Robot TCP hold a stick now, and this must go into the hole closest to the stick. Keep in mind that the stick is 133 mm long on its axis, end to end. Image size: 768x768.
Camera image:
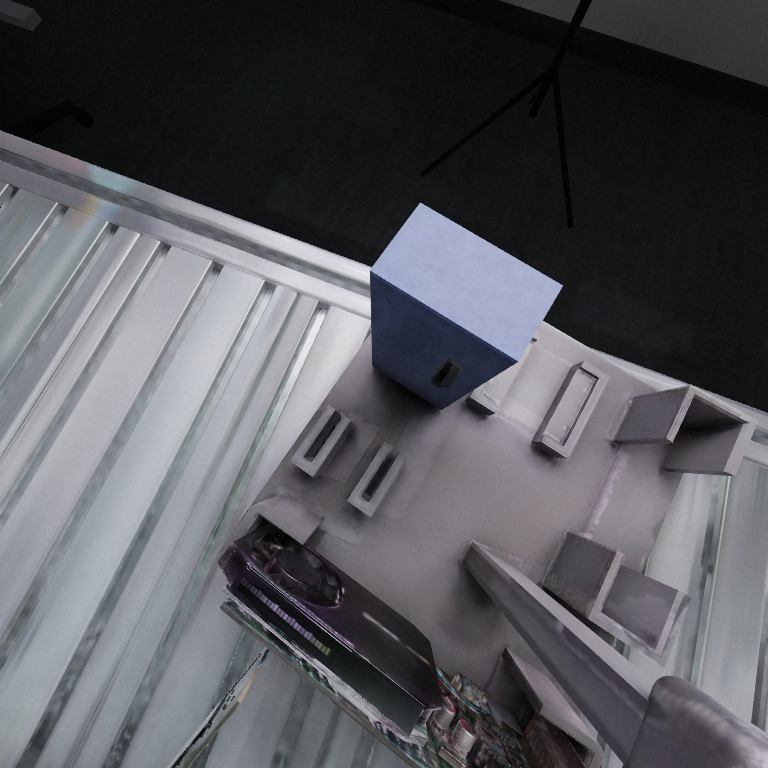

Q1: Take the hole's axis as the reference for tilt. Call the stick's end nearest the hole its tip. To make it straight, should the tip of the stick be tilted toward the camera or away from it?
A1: The tip should be tilted 9° away from the camera.
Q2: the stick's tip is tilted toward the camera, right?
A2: yes
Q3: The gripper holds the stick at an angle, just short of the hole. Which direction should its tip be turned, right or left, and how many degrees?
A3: Left, 7 degrees
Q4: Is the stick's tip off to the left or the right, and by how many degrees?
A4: The right, 7°
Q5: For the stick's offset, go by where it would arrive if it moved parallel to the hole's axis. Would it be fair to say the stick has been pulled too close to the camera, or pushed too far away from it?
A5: pushed
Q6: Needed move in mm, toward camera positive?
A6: 2 mm
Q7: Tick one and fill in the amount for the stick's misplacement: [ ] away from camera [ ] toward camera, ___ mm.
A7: Away from camera, 2 mm
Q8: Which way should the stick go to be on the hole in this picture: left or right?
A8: right
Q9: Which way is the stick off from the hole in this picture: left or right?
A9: left
